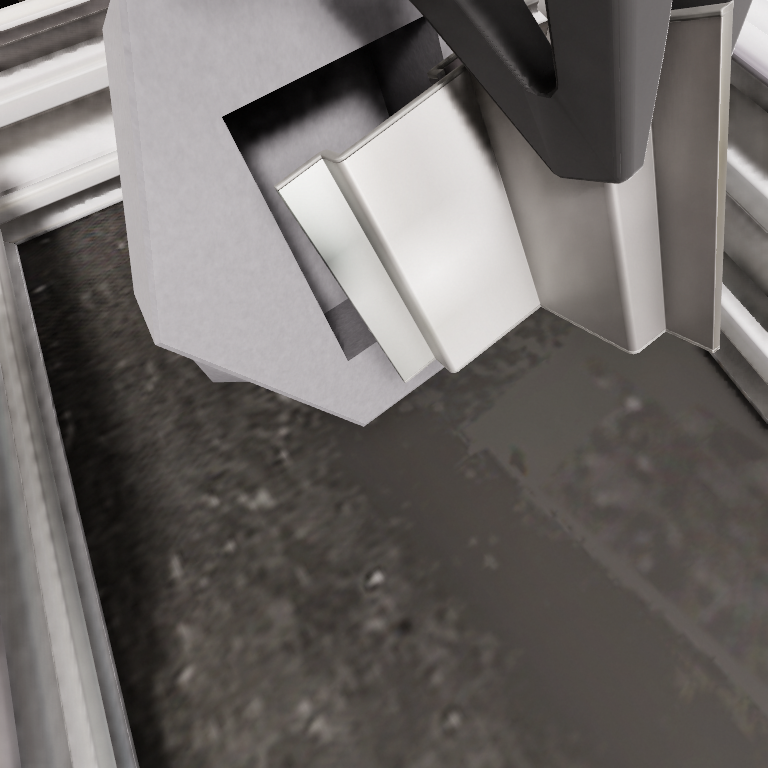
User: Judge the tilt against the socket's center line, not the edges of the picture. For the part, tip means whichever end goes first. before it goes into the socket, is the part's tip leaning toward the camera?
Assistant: no
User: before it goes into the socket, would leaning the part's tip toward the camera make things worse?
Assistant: no
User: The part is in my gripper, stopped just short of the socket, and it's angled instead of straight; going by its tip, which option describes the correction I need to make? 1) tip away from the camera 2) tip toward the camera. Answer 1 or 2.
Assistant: 2
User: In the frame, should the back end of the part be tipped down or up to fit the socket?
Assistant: up
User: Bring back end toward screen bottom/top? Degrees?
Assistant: Toward screen top, 6°
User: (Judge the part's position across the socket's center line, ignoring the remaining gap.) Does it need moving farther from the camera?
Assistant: No.
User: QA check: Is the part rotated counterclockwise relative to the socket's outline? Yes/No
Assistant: Yes
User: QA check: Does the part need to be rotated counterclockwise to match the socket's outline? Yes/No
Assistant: No
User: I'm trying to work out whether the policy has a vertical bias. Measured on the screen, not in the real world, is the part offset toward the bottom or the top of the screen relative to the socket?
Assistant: Bottom
